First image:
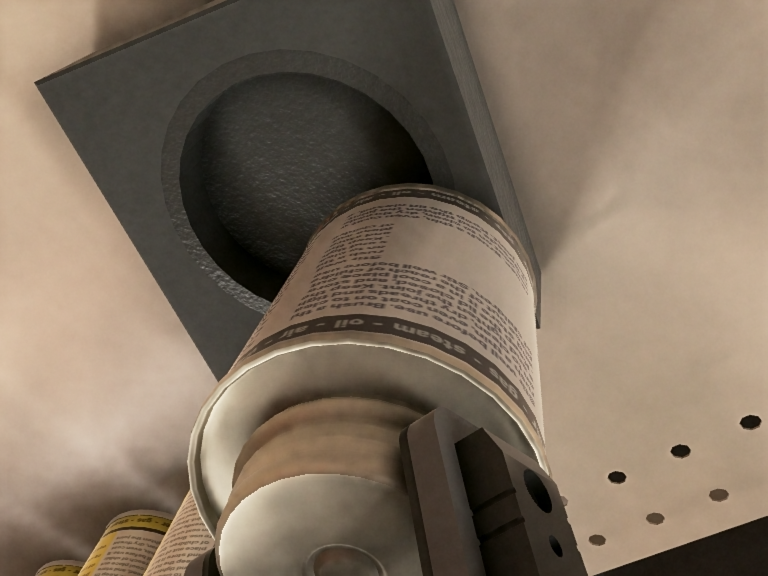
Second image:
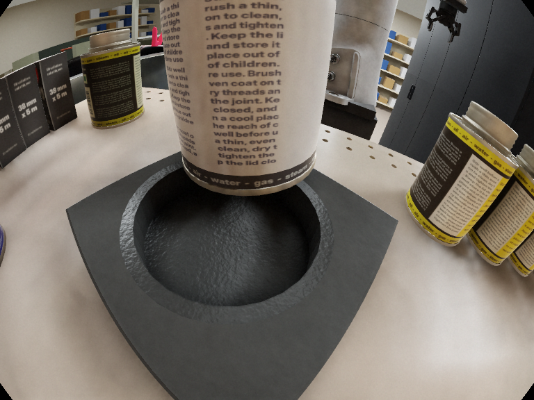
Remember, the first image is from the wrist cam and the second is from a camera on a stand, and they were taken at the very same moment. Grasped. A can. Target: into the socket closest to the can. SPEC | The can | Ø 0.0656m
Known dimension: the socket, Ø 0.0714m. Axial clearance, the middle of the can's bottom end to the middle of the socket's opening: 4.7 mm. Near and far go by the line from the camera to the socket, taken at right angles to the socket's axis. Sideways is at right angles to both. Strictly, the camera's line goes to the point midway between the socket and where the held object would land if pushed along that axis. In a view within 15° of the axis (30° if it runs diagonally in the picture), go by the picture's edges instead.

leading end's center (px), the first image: [414, 296]
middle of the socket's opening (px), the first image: [304, 204]
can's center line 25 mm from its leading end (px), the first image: [403, 342]
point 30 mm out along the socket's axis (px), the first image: [269, 260]
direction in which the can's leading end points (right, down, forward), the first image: [0.15, -0.44, 0.89]
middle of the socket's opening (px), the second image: [227, 213]
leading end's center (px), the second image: [248, 150]
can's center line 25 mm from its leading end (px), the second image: [247, 102]
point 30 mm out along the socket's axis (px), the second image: [230, 141]
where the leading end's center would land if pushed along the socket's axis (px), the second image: [247, 158]
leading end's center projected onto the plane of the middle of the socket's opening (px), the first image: [417, 287]
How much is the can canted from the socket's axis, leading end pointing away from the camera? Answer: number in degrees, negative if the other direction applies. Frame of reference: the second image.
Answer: 1
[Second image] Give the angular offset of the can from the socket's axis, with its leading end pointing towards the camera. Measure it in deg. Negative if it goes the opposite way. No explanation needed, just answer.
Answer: -1
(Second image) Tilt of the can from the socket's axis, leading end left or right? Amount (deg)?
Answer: 7° right
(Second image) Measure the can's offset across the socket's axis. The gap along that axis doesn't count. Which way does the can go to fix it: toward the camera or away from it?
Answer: Toward the camera, 38.2 mm.
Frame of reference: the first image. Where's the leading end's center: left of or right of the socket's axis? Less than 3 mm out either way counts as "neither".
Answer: right
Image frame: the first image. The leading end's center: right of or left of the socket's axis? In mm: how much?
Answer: 37.6 mm right
